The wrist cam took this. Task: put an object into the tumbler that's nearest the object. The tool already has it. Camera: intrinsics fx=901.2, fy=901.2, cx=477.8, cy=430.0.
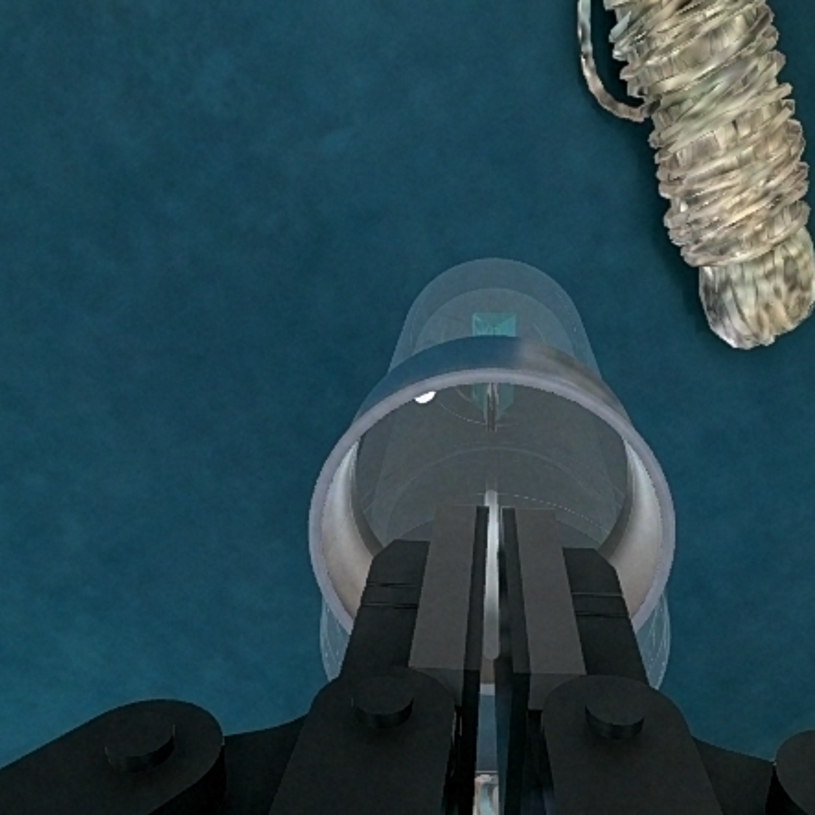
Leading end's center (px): [491, 478]
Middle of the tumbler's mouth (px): [494, 649]
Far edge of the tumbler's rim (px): [494, 771]
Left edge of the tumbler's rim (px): [338, 648]
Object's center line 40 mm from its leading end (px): [491, 620]
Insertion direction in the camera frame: [0.01, -0.37, 0.93]
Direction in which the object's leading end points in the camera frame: [0.01, -0.37, 0.93]
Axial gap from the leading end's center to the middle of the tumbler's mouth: 1.4 mm
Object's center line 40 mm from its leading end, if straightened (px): [491, 620]
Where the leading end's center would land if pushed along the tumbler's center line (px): [491, 474]
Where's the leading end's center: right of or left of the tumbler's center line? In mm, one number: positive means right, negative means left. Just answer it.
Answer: -0.5
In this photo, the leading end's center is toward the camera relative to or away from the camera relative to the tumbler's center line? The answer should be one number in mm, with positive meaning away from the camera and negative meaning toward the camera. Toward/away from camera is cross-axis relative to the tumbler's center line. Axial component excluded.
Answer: -33.5
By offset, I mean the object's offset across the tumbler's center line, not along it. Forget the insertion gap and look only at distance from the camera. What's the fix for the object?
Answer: Move it away from the camera.
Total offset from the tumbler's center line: 33.5 mm
